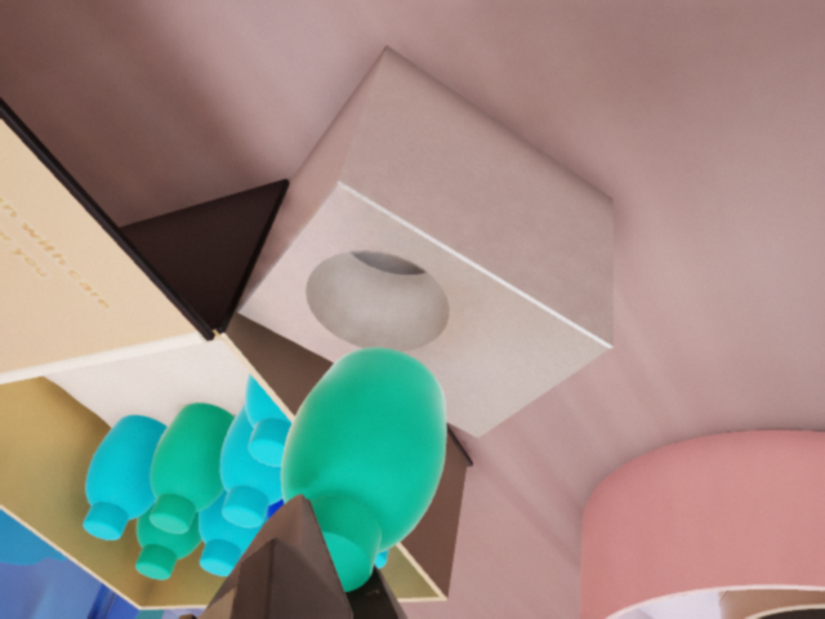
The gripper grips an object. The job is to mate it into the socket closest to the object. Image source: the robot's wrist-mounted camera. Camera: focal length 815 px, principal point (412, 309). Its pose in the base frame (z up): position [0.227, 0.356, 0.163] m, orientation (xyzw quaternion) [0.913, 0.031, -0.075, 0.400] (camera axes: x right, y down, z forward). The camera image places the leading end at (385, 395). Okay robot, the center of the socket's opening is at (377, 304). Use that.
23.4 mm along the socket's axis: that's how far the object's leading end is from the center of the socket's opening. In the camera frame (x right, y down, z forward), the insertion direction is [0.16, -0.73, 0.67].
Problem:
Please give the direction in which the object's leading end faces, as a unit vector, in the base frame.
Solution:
[0.02, -0.27, -0.96]
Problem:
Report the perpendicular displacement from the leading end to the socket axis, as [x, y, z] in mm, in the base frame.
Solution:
[-6.2, -0.8, 0.0]
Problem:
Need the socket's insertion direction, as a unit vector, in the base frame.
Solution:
[0.00, 0.00, -1.00]
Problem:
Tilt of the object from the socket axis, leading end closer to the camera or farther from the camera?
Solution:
farther
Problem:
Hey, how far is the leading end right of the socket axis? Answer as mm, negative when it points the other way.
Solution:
5.9
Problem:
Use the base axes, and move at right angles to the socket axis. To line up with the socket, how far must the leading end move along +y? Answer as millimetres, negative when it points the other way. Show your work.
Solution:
Move right ≈ -5.9 mm, along [0.98, -0.19, 0.00]
Move farther from the camera ≈ 2.0 mm, along [-0.19, -0.98, 0.00]
y: -5.9 × -0.19 + 2.0 × -0.98 = -0.8 mm
Final answer: -0.8
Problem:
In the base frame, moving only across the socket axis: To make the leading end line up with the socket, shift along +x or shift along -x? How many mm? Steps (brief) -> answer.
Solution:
Move right ≈ -5.9 mm, along [0.98, -0.19, 0.00]
Move farther from the camera ≈ 2.0 mm, along [-0.19, -0.98, 0.00]
x: -5.9 × 0.98 + 2.0 × -0.19 = -6.2 mm
Final answer: 6.2 mm -x
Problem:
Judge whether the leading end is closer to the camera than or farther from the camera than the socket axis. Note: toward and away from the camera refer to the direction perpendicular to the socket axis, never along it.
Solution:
closer
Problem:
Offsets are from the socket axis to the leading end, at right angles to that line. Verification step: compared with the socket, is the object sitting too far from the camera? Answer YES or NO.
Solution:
NO
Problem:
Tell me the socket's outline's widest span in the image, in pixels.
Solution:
146
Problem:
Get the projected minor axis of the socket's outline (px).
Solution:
97
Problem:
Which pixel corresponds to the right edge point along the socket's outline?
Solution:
(448, 322)
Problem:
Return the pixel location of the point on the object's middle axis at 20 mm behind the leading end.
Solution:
(360, 467)
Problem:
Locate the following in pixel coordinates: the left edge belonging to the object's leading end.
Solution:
(325, 377)
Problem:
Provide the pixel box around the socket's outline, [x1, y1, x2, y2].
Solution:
[305, 250, 449, 352]
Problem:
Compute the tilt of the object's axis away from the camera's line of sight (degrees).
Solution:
39
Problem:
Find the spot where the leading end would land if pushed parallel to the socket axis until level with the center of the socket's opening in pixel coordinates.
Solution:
(406, 305)
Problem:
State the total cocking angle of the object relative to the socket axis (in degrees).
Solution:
16
